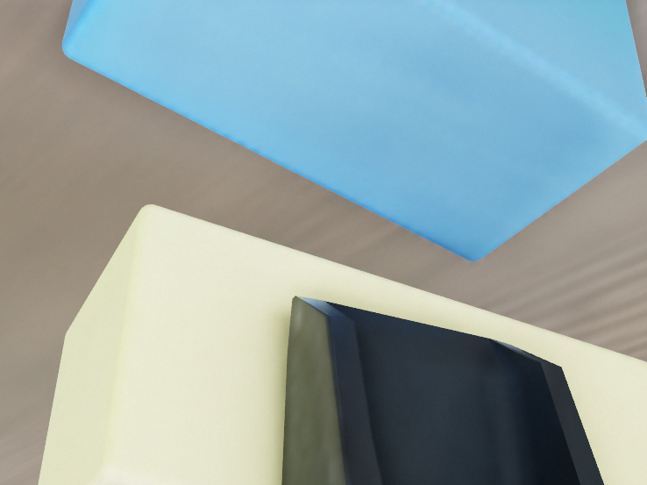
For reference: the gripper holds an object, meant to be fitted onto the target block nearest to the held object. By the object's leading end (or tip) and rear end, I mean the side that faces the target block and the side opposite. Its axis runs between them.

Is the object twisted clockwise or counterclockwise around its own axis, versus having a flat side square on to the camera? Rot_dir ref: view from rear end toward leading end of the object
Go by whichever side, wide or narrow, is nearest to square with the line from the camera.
Clockwise
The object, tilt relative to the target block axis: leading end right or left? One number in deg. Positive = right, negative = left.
1
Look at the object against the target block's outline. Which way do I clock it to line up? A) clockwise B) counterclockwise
A
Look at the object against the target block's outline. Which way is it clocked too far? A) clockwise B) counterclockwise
B
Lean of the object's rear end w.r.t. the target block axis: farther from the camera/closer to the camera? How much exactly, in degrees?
Farther, 4°
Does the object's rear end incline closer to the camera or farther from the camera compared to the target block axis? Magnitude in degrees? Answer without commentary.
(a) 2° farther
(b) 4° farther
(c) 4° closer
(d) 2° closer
b
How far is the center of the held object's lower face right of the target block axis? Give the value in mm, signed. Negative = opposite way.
-1
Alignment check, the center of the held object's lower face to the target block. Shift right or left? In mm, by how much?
Right, 1 mm
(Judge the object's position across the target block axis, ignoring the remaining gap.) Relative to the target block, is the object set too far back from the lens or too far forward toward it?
Too far back from the lens, 21 mm.
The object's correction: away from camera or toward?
Toward the camera.
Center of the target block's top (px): [359, 96]
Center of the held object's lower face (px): [352, 344]
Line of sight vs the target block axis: 42°
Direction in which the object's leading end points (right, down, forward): [0.09, -0.86, 0.51]
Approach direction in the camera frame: [0.09, -0.82, 0.57]
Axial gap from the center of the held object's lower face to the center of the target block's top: 19 mm
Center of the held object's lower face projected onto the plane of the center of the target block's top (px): [353, 220]
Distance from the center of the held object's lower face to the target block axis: 21 mm
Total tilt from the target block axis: 4°
